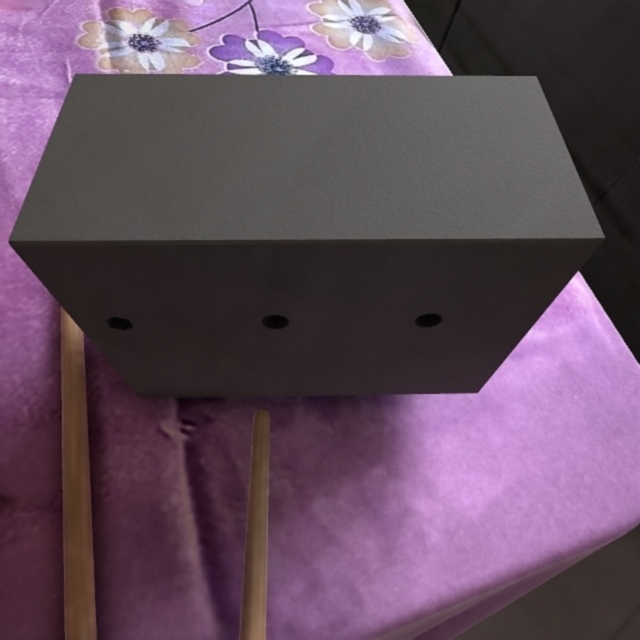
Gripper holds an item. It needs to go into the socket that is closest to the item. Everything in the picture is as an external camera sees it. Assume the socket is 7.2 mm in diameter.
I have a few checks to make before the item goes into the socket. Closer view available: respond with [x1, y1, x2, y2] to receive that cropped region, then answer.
[140, 240, 390, 490]
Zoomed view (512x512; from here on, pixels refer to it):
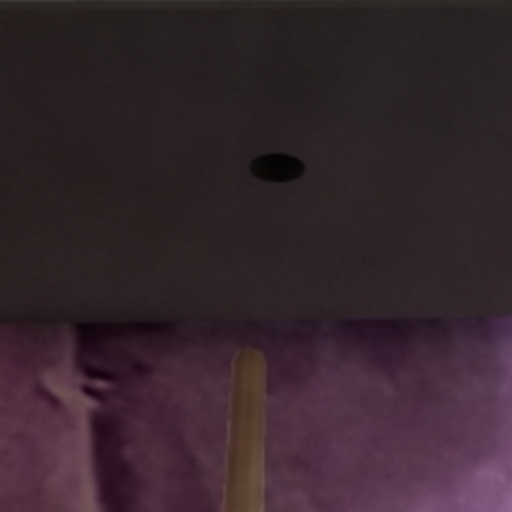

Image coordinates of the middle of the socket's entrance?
[277, 168]

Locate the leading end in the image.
[249, 349]

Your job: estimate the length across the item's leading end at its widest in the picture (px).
32 px

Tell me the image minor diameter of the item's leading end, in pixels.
11 px

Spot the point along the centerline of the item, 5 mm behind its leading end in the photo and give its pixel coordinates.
[247, 389]

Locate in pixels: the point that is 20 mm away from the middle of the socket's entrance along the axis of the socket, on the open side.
[273, 315]

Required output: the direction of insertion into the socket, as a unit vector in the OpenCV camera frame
[-0.02, -0.86, 0.51]

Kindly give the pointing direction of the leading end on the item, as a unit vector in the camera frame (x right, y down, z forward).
[-0.02, -0.86, 0.50]

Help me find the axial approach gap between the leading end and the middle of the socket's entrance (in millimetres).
21.2 mm

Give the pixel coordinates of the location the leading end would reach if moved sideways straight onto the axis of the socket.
[272, 325]

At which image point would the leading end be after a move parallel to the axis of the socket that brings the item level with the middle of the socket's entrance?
[255, 197]

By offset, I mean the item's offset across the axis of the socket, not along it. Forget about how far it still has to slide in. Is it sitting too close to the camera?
No

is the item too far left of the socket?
yes

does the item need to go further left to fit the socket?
no
